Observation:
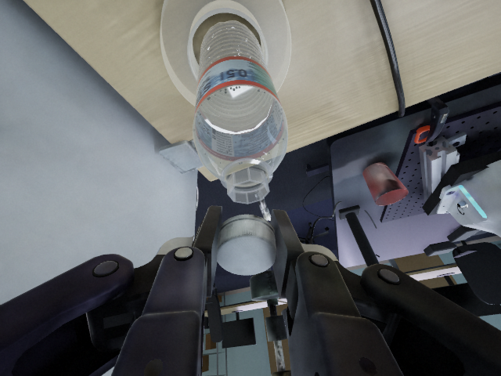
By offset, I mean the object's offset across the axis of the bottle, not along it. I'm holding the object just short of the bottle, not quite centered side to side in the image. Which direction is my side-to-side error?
Leftward.

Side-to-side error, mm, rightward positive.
-3.9 mm

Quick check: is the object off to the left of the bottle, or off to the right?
It's off to the left.

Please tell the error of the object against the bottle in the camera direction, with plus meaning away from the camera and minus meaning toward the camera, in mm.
+2.8 mm

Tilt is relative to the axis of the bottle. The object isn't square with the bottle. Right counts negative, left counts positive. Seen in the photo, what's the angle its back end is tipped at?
4°

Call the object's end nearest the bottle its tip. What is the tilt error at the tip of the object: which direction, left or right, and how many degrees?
Right, 4°

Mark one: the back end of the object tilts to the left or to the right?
left

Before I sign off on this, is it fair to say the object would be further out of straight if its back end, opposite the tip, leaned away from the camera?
No

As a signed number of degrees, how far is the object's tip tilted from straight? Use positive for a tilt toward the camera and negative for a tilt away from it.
-22°
